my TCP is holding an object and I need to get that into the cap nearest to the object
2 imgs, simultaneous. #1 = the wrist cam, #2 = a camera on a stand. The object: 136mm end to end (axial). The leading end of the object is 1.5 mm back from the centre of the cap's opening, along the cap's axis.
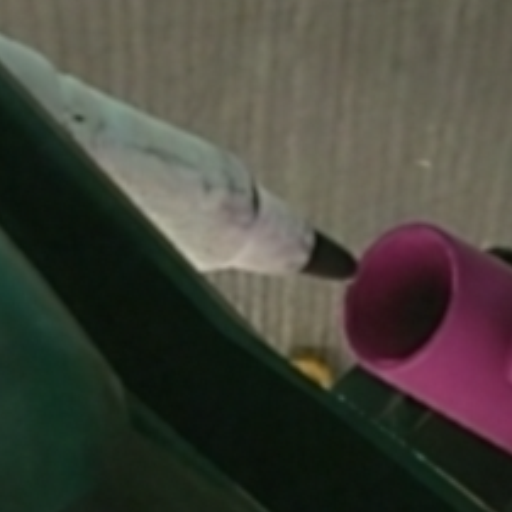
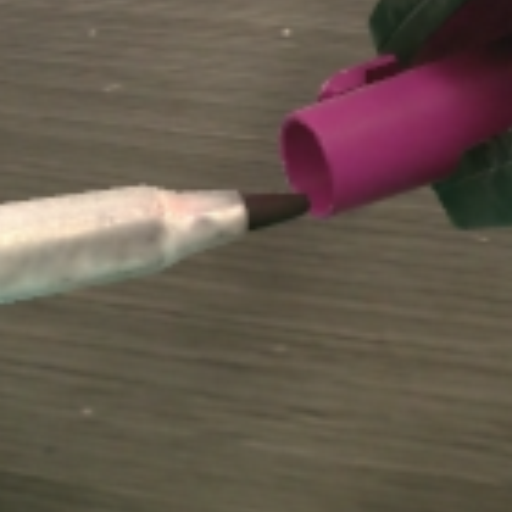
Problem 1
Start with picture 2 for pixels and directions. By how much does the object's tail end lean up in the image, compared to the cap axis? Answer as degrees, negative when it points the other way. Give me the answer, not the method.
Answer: +9
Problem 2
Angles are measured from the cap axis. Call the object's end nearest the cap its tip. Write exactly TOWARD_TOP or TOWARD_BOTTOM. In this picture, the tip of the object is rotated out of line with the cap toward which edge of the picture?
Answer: TOWARD_BOTTOM
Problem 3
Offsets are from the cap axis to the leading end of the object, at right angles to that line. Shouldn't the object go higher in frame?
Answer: Yes
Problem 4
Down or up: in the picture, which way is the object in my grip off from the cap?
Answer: down
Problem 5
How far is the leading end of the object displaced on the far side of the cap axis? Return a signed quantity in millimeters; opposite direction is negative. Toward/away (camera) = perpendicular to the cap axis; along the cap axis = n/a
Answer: -1.4
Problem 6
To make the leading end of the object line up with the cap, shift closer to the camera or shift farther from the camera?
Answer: Farther
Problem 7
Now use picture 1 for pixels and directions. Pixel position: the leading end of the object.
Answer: (353, 270)
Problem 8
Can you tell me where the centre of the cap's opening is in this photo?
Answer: (399, 294)
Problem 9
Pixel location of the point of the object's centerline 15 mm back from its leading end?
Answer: (219, 215)
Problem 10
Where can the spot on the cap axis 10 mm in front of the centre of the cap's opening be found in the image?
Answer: (303, 240)
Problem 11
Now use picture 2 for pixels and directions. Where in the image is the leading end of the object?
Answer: (310, 202)
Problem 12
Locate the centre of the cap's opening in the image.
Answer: (305, 167)
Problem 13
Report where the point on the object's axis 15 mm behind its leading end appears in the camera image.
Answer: (161, 227)
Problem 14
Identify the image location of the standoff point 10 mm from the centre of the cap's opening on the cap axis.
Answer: (213, 199)
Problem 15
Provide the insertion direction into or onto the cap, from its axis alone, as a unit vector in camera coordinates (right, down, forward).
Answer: [0.89, -0.29, 0.34]
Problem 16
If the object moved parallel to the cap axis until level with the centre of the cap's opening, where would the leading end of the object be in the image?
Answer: (323, 197)
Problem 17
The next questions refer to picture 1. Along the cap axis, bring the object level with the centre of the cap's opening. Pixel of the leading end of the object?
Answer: (367, 278)
